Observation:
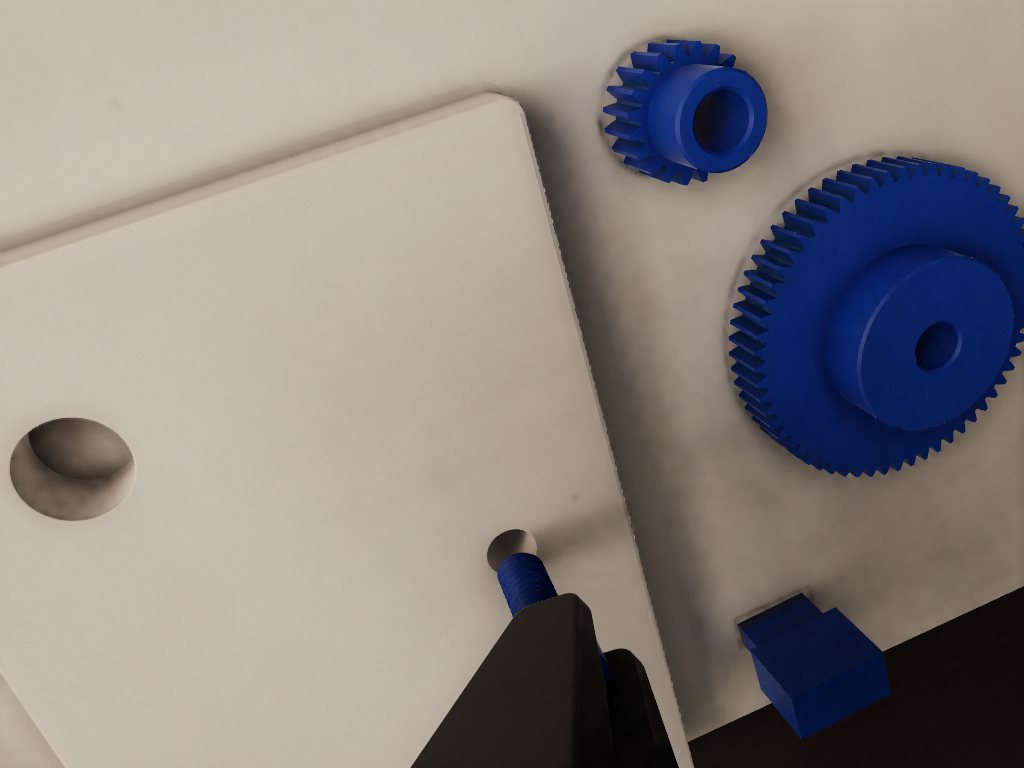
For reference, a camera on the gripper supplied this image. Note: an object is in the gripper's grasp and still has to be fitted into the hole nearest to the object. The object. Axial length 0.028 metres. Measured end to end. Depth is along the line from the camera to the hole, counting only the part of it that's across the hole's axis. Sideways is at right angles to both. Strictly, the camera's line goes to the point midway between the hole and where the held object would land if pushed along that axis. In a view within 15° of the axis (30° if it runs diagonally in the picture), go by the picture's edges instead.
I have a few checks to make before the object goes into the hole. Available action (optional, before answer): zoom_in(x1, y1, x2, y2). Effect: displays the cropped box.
zoom_in(460, 530, 580, 650)
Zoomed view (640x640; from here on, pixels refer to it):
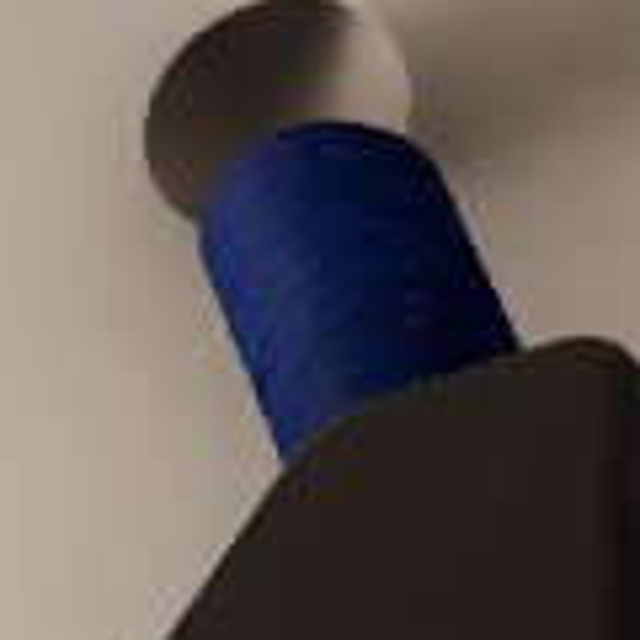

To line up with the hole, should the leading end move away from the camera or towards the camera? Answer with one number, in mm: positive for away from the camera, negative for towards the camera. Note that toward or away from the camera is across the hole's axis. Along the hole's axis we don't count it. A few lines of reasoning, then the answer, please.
Leading end at [320, 216], hole at [278, 119]
Gap along the axis ≈ 5.1 mm
Pushed straight in, it lands at [275, 135]
Its miss has a component of 12.3 px away from the camera
Scale that way ≈ 24.63 px/mm
Offset = 12.3 / 24.63 = 0.5 mm
=> -0.5
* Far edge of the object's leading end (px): [368, 303]
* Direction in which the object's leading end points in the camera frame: [-0.25, -0.41, 0.88]
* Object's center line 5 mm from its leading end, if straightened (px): [366, 300]
